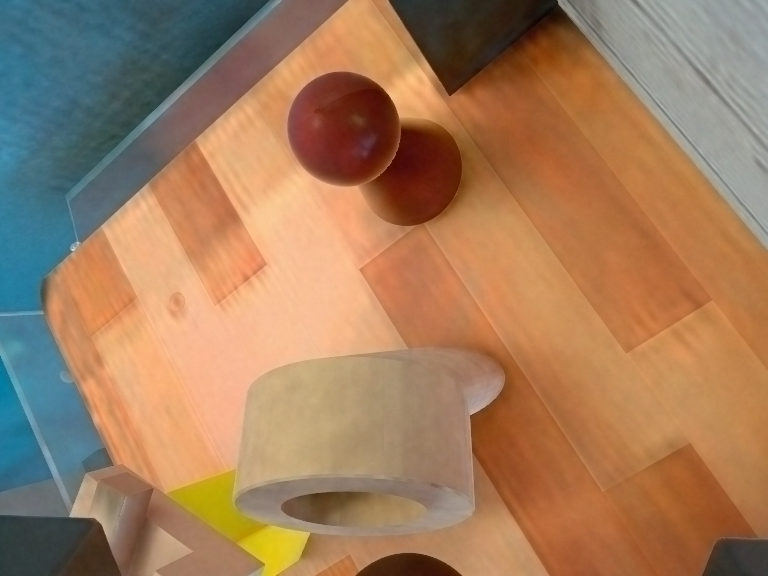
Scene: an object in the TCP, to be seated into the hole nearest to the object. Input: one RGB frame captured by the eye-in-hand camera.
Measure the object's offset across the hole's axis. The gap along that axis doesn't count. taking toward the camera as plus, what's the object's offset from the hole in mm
+5.1 mm
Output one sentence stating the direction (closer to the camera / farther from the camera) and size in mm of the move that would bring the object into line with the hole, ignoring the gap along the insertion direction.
Move it 5.1 mm farther from the camera.
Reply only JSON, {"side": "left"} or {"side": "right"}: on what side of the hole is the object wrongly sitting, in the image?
{"side": "right"}
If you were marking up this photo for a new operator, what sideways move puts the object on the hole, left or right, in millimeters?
Left, 15.1 mm
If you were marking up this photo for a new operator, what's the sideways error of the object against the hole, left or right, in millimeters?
Right, 15.1 mm
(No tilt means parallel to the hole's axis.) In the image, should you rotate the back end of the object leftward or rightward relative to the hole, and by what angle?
Rightward, 4.6°
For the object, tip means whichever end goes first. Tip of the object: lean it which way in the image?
Left
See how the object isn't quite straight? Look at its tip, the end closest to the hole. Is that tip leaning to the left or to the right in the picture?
Right
